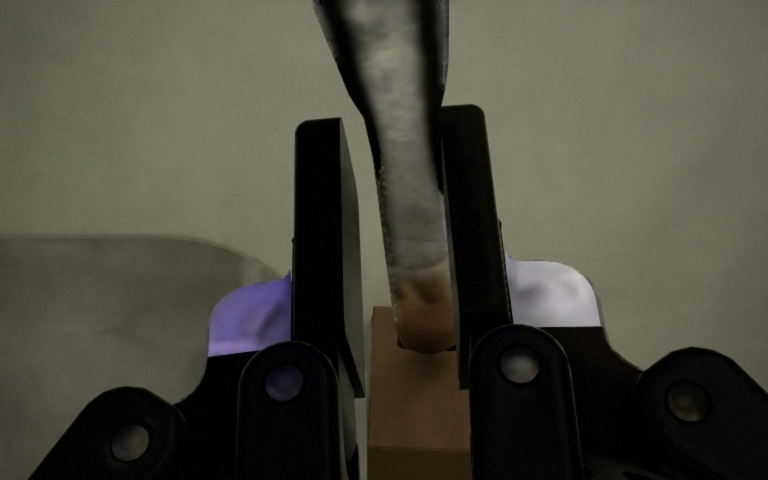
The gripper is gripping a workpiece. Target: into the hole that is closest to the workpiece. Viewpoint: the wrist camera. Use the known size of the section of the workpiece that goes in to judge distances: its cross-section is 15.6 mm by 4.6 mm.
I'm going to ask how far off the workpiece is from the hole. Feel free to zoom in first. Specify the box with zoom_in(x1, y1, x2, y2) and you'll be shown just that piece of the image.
zoom_in(280, 170, 590, 480)
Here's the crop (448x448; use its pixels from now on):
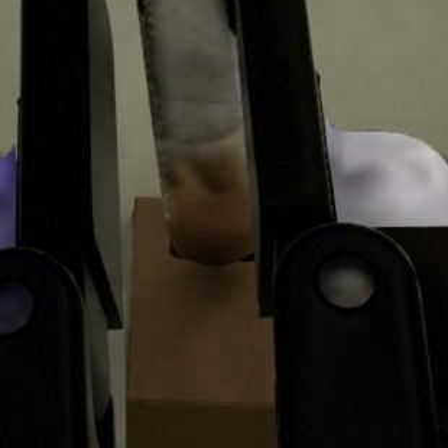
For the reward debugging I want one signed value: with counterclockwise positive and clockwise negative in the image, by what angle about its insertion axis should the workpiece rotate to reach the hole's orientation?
-5°
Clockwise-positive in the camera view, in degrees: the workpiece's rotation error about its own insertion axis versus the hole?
-5°
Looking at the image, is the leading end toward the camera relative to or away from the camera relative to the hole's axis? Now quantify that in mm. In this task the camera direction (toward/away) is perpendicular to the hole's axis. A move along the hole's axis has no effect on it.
Toward, 4.5 mm
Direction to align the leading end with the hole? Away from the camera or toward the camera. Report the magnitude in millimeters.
Away, 4.5 mm
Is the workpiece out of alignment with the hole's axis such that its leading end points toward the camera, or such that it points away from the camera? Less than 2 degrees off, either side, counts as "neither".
Away
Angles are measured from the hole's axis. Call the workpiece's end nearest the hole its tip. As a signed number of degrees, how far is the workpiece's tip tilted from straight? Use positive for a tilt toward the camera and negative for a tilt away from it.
-14°
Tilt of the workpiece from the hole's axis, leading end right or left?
Right
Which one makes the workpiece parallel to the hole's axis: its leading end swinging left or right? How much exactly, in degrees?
Left, 4 degrees
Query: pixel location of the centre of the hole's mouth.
[218, 245]
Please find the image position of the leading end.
[219, 257]
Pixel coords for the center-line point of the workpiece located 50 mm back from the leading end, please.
[204, 147]
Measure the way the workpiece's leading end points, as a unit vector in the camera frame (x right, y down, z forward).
[0.09, 0.42, 0.91]
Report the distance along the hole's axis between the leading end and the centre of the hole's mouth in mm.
3.5 mm
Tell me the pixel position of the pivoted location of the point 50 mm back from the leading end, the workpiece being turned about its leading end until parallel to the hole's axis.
[239, 78]
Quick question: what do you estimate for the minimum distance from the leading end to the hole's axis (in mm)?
4.6 mm
